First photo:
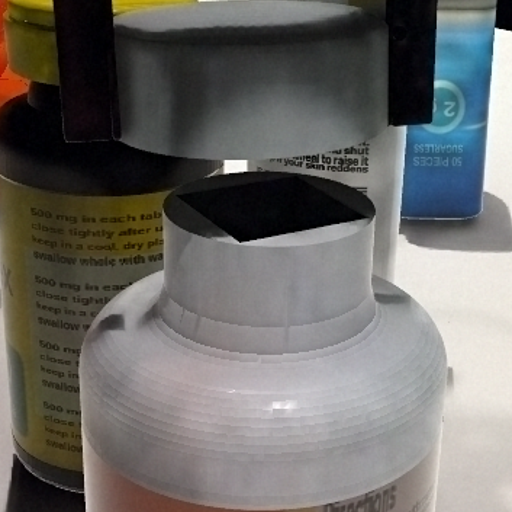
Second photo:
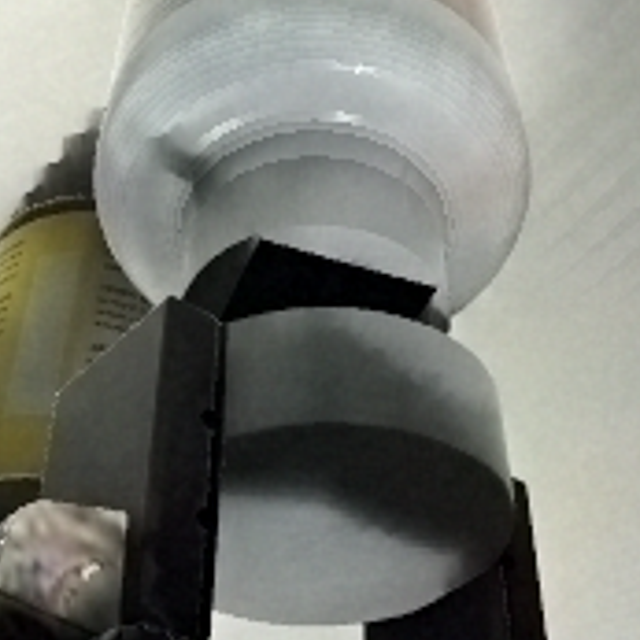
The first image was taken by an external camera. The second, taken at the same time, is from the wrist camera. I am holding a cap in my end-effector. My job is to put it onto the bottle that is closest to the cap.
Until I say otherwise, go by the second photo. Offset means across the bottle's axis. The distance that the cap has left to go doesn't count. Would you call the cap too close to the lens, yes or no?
No
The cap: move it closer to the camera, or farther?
Closer
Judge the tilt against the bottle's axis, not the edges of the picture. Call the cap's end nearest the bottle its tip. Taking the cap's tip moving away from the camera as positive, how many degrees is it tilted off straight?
-4°
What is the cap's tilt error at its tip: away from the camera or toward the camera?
The tip is off by 4° toward the camera.
